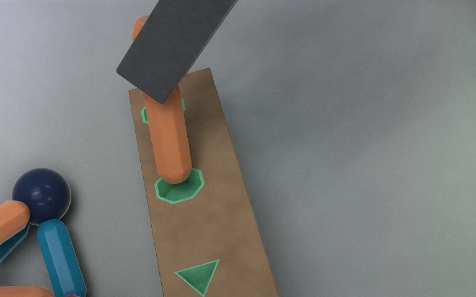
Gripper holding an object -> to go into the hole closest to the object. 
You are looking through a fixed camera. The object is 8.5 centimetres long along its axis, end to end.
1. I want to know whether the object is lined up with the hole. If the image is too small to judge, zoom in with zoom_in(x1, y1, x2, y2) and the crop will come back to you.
zoom_in(110, 100, 240, 230)
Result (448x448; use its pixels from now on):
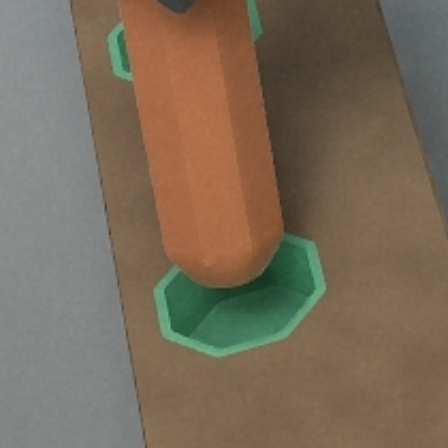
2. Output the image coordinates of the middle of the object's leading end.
[229, 268]
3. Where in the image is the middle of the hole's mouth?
[239, 289]
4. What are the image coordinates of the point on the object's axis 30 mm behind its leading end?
[197, 86]
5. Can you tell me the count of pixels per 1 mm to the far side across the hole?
4.8
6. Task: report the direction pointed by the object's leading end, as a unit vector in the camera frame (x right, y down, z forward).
[0.11, 0.86, 0.50]
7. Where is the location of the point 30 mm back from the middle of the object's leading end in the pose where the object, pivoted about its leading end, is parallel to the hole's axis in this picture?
[175, 118]
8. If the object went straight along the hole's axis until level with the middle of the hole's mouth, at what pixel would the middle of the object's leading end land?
[231, 276]
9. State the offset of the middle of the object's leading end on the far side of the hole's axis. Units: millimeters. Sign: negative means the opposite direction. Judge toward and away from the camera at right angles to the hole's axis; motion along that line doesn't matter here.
3
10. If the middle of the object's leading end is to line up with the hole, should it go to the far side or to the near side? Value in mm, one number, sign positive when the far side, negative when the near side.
-3
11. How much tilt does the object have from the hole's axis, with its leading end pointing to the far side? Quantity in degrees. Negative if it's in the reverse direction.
-12
